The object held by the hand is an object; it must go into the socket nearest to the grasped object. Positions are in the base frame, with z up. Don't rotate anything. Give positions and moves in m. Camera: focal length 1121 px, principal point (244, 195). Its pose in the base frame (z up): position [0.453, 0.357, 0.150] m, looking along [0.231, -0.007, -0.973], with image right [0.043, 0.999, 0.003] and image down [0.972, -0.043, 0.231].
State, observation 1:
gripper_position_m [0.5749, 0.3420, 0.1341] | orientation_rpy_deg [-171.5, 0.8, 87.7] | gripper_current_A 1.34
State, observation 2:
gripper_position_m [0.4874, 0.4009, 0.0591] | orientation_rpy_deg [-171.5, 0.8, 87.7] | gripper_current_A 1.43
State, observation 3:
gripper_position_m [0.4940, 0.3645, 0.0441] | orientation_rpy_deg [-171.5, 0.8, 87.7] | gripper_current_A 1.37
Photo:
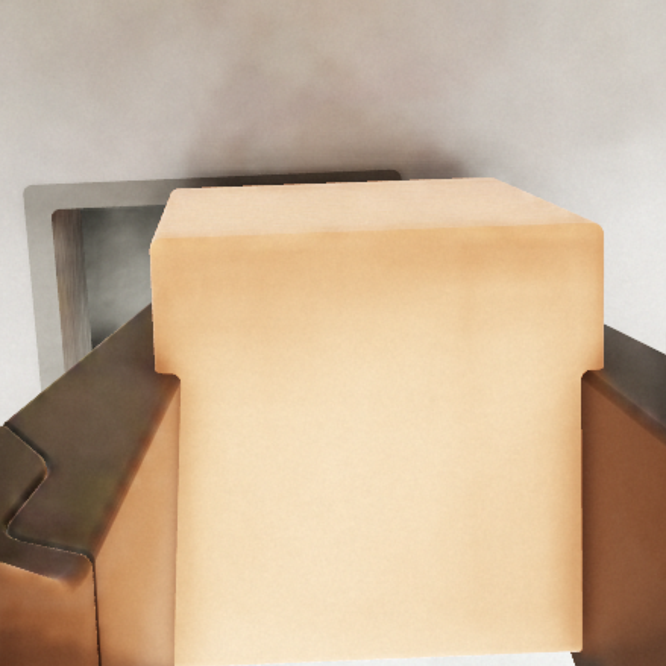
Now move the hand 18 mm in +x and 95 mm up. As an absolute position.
[0.5120, 0.3645, 0.1391]
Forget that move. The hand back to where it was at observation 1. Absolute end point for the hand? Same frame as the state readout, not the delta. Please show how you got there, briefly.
Now at [0.4940, 0.3645, 0.0441]
Move by [0.0809, -0.0225, 0.0900]
x: 0.4940 + 0.0809 = 0.5749
y: 0.3645 - 0.0225 = 0.3420
z: 0.0441 + 0.0900 = 0.1341
=> [0.5749, 0.3420, 0.1341]
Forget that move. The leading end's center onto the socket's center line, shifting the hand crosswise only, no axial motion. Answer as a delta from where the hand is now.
[0.0028, -0.0130, 0.0000]
